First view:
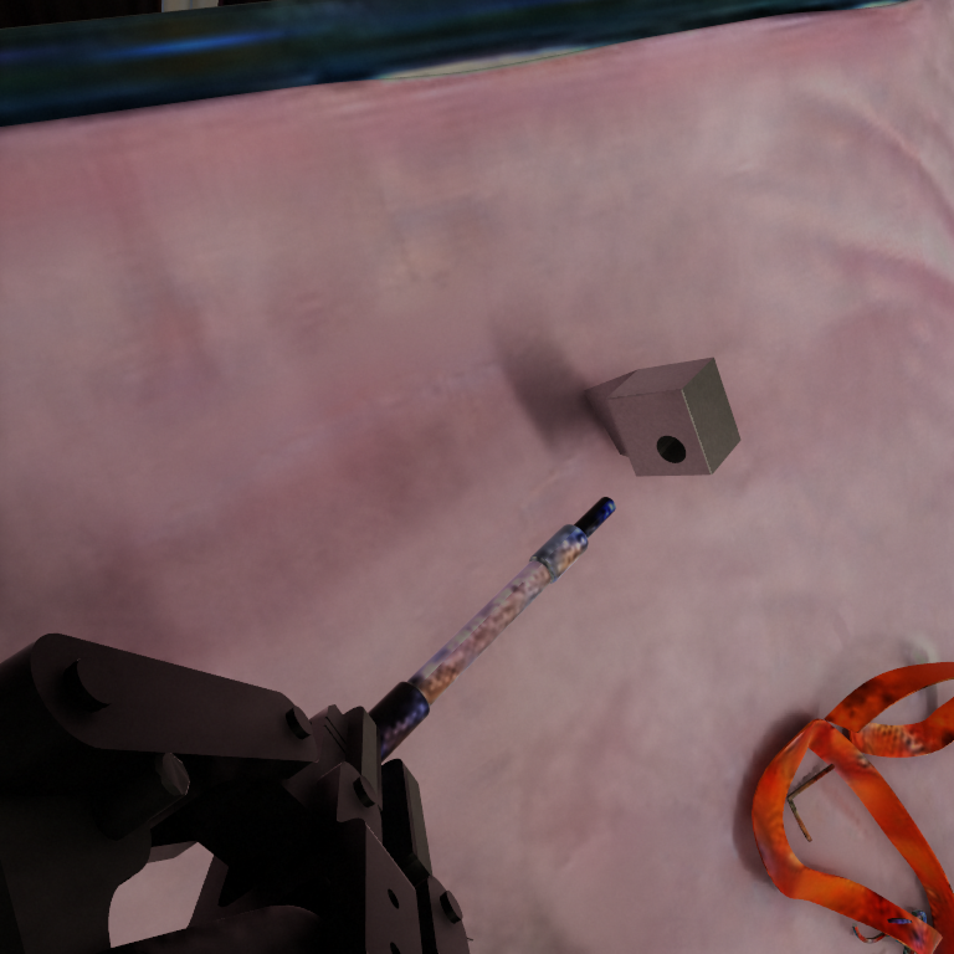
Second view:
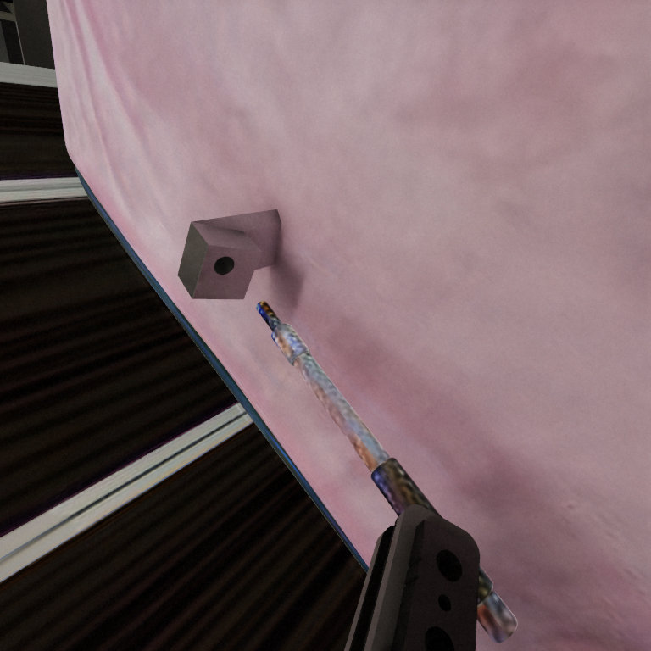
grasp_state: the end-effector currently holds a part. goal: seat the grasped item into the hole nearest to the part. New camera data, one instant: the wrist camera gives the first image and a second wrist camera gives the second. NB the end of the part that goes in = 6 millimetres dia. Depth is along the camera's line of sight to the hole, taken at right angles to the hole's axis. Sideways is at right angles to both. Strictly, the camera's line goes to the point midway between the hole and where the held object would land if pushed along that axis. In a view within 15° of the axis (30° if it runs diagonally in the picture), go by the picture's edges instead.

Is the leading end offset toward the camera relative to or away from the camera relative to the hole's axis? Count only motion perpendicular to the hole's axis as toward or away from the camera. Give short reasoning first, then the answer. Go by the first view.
The first view: leading end at [609, 503], hole at [671, 449]
The second view: leading end at [260, 304], hole at [224, 265]
Let g be the gap along the axis, d the offset away from the first view's camera, and s the offset to the right in the first view
s ≈ -2.7 mm
In the first view it looks 25.6 mm out along the axis: 0.68 g + 0.73 d + 0.01 s = 25.6
In the second view it looks 2.4 mm across the axis (right is positive): 0.98 d + 0.2 s = 2.4
Solving: g = 34.5 mm, d = 3.0 mm
So: Away
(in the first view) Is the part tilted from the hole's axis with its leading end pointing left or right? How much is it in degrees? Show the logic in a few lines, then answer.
Leading end at [609, 503]
50 mm back along its center line: [514, 597]
If it were straight, that would be at [516, 601]
The difference has a component of 3.6 px left
At about 3.59 px/mm, that's 3.6 / 3.59 = 1.0 mm
Its tail end leans asin(1.0 / 50) = 1° that way, so its leading end points right
So: Right, 1°
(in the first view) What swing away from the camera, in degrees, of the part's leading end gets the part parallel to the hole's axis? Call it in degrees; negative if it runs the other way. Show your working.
If it were straight, the part would be seen about 49° from end-on
It's seen about 49° from end-on
Its tail end leans 49 - 49 = 0°
So: 0
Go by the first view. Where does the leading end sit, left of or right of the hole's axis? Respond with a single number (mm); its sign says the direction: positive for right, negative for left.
-2.7
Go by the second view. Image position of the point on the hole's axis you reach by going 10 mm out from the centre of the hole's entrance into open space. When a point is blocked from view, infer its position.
[232, 276]
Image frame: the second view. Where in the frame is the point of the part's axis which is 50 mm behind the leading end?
[317, 380]
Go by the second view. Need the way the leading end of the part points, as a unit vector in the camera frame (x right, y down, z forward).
[-0.56, -0.64, 0.53]
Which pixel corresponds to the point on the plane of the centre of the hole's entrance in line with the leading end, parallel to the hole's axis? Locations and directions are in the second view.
[231, 267]
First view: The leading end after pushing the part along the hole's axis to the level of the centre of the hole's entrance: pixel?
[660, 449]
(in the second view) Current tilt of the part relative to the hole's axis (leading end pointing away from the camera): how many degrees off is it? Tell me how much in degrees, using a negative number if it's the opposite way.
-1
